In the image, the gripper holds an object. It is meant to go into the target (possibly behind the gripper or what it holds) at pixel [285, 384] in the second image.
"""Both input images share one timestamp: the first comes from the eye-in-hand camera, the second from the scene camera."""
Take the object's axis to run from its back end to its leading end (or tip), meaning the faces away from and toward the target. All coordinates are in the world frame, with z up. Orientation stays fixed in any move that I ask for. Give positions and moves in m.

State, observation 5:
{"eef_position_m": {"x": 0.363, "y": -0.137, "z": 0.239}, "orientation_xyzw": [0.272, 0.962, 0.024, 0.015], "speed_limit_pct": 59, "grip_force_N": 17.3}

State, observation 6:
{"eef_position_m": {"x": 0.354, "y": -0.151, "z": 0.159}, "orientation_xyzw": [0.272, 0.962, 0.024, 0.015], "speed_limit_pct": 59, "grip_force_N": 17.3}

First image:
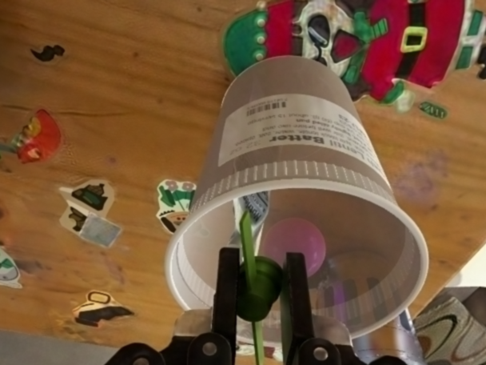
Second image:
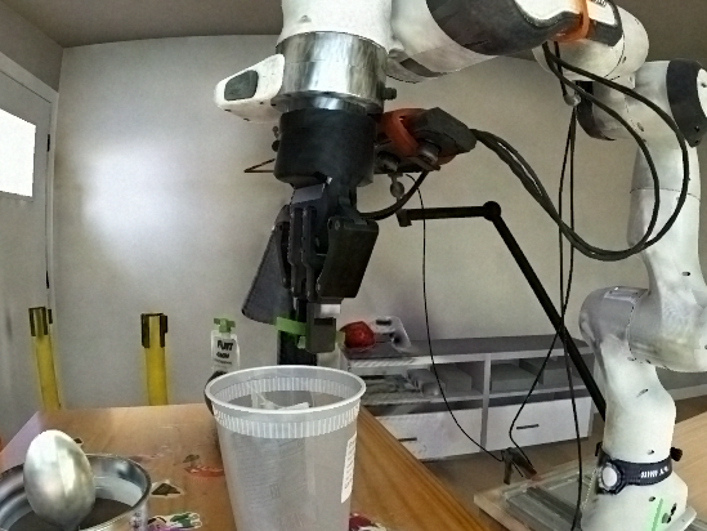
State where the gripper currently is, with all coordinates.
{"x": 0.354, "y": -0.151, "z": 0.159}
